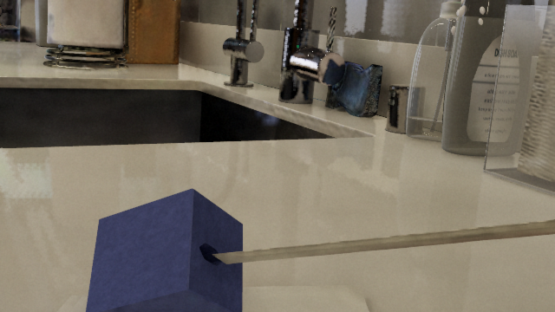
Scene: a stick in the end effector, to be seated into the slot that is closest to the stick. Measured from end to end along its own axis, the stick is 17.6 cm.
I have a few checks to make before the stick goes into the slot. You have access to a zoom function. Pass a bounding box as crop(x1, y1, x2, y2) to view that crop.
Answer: crop(170, 182, 300, 312)
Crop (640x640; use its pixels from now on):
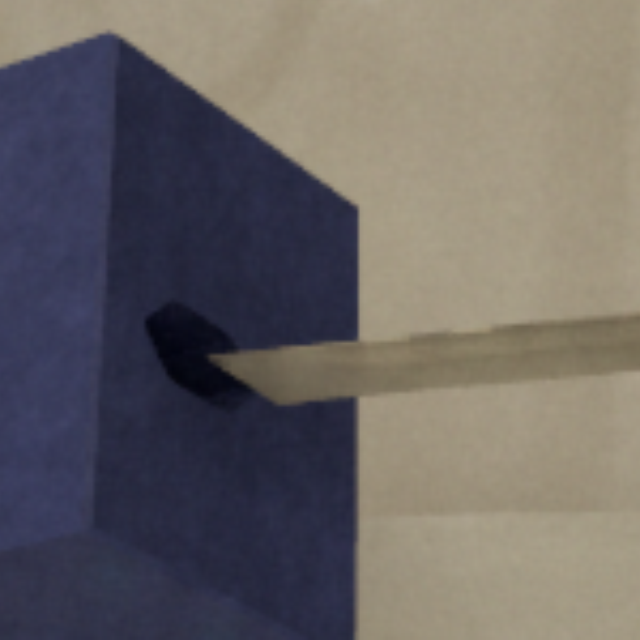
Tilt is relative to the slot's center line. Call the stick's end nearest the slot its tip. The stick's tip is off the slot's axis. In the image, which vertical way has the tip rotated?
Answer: Up
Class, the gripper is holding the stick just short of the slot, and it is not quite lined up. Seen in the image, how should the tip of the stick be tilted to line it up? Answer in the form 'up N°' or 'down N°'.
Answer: down 8°
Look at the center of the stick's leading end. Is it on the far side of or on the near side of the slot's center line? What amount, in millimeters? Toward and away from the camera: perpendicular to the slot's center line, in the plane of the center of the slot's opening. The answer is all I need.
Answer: Far side, 1 mm
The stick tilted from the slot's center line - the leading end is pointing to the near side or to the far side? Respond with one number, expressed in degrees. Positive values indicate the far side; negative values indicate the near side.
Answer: 2
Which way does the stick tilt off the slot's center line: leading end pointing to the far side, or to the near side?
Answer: Far side
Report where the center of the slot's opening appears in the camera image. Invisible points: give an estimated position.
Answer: (201,357)
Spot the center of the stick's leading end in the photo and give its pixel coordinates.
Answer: (243,380)
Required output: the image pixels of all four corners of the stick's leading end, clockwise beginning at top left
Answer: (208,355), (277,401), (277,405), (207,359)
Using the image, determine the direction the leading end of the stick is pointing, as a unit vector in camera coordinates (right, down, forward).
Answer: [-0.88, 0.15, 0.45]
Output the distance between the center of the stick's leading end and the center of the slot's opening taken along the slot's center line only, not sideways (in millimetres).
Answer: 2 mm
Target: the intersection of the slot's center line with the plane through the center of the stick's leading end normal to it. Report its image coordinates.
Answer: (230,349)
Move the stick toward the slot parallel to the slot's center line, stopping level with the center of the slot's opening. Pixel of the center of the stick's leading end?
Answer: (213,388)
